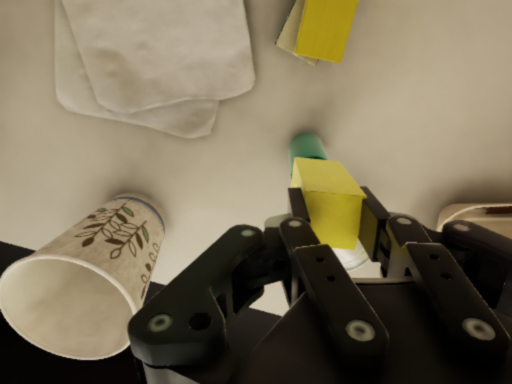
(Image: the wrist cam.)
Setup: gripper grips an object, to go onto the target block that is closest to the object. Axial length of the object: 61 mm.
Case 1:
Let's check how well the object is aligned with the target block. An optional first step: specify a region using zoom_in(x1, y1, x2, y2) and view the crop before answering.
zoom_in(240, 130, 370, 260)
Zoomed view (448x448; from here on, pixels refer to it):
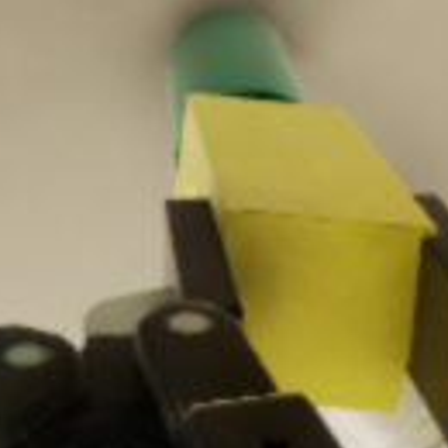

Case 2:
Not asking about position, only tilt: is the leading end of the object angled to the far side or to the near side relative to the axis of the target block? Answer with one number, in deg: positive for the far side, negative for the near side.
3.9

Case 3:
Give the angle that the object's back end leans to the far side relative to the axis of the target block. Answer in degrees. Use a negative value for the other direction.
-3.9

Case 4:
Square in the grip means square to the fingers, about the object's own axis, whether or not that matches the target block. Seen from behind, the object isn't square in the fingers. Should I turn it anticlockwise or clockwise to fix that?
anticlockwise

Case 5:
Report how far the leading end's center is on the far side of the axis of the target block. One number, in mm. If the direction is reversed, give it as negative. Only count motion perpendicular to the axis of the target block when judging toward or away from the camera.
1.6
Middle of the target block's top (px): (250, 161)
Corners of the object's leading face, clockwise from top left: (187, 92), (344, 107), (316, 251), (167, 237)
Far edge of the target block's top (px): (267, 224)
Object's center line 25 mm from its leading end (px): (274, 221)
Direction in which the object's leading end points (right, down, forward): [0.03, -0.36, 0.93]
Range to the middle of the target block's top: 21.6 cm
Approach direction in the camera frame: [0.05, -0.43, 0.90]
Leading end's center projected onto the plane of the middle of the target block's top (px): (252, 168)
